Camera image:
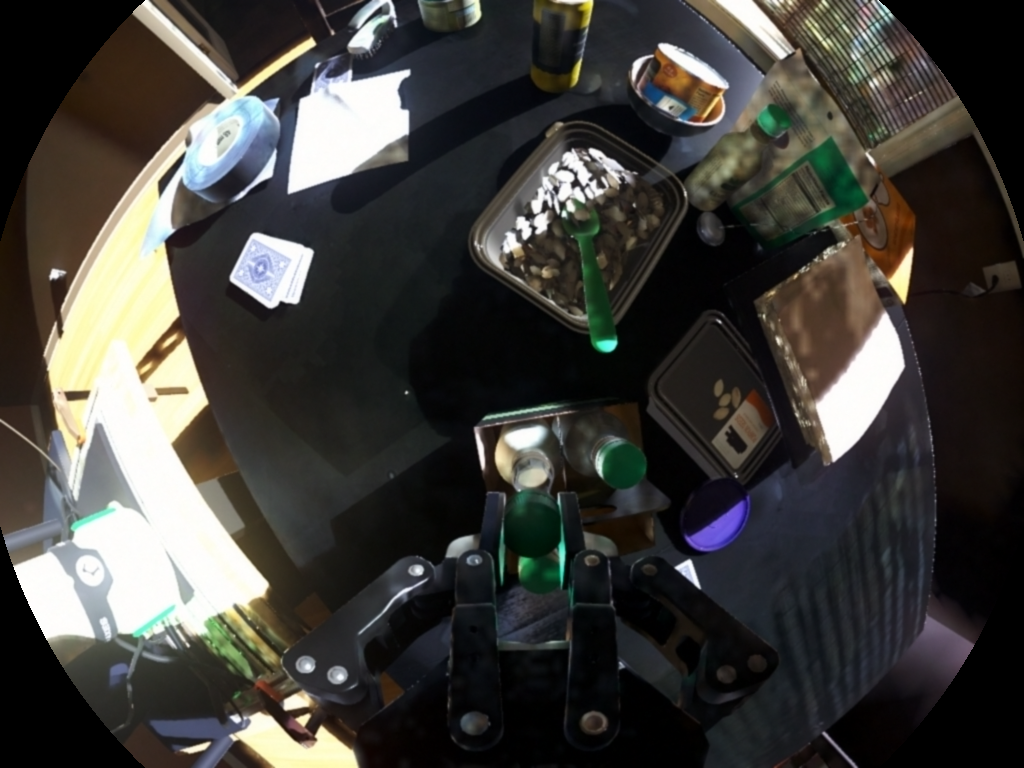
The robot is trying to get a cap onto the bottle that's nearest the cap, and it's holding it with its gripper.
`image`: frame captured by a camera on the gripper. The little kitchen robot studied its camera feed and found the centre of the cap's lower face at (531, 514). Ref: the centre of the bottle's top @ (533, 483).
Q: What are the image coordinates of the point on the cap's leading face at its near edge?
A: (527, 488)

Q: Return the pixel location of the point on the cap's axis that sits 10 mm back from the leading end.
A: (531, 524)

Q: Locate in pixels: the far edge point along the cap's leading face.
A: (534, 539)

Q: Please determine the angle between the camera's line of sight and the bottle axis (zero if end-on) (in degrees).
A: 17

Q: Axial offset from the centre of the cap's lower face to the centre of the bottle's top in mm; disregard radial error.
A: 36 mm

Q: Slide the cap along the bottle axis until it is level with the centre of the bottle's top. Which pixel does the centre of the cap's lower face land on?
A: (528, 490)

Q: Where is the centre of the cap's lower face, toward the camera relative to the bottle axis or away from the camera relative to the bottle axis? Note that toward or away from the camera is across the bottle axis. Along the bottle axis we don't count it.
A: away

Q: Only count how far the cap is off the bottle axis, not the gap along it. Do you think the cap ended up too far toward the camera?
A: No

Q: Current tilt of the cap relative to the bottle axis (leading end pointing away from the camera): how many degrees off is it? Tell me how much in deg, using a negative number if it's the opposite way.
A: -2
